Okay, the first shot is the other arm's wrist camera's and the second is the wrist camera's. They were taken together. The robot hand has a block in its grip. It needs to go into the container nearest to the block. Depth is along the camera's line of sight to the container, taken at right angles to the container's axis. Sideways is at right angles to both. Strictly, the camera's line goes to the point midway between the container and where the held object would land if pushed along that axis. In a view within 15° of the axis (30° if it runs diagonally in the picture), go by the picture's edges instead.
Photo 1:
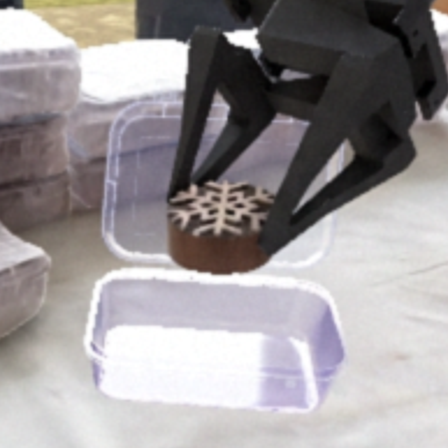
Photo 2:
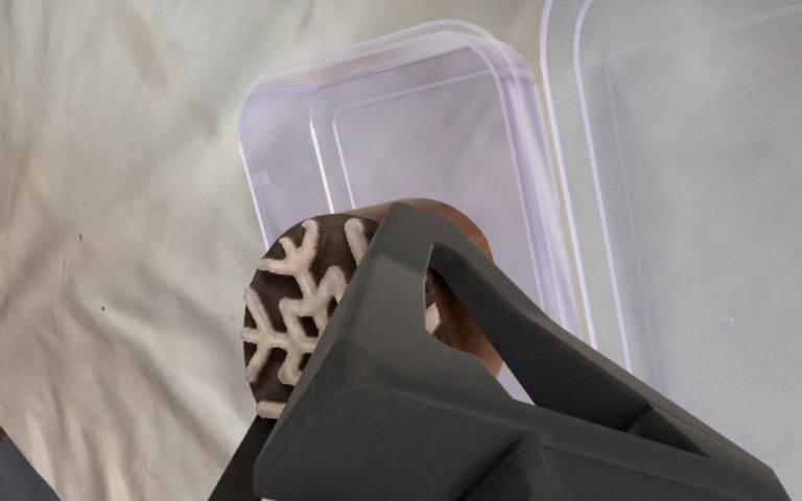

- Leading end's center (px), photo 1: (219, 248)
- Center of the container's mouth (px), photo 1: (215, 315)
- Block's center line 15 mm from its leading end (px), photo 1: (219, 222)
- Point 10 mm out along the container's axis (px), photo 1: (218, 298)
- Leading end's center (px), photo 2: (406, 317)
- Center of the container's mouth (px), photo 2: (394, 291)
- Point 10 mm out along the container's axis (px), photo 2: (375, 303)
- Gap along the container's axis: 27.4 mm
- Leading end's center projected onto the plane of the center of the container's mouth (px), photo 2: (457, 281)
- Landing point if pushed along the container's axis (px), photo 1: (210, 294)
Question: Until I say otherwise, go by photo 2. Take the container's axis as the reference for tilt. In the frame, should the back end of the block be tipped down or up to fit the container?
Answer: down
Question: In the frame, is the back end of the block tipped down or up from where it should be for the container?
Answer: up
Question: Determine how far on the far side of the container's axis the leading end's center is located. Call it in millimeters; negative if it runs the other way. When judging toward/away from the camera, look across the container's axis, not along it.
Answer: -19.8
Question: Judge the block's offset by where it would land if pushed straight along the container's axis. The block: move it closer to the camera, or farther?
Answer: Farther
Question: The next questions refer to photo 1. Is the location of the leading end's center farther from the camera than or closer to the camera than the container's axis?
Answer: Farther
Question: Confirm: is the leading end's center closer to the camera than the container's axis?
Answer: No
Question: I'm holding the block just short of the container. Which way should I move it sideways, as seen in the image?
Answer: Right.
